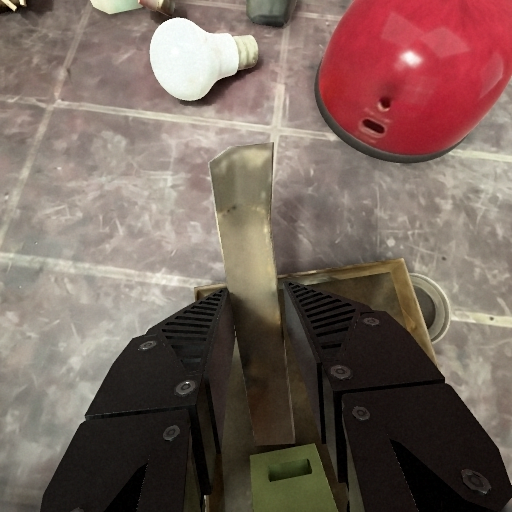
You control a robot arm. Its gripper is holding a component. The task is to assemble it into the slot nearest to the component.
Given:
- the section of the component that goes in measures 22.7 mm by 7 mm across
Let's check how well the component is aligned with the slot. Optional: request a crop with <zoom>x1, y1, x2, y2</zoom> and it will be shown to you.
<zoom>190, 280, 410, 500</zoom>
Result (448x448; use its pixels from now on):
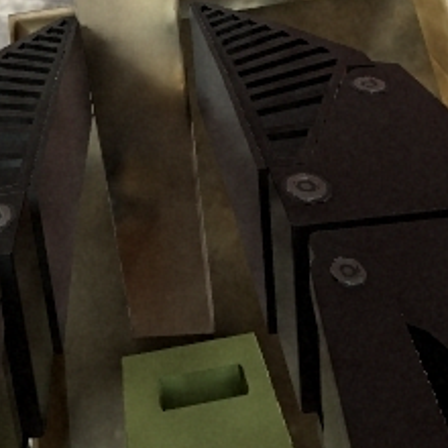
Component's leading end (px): [173, 327]
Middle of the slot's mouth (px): [202, 386]
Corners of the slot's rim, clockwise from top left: [156, 378], [241, 362], [250, 394], [160, 411]
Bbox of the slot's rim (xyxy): [156, 362, 250, 411]
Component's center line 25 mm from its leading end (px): [162, 246]
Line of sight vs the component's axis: 44°
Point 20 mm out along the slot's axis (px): [194, 324]
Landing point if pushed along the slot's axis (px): [182, 387]
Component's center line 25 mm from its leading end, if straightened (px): [162, 246]

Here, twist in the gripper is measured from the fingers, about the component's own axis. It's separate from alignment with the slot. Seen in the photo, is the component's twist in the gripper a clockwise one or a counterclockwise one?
It's a clockwise twist.

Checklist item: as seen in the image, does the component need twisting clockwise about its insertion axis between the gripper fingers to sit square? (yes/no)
No

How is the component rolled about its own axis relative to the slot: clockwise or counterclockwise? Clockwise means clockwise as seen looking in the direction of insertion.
Clockwise

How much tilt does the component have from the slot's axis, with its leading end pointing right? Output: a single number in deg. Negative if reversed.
0
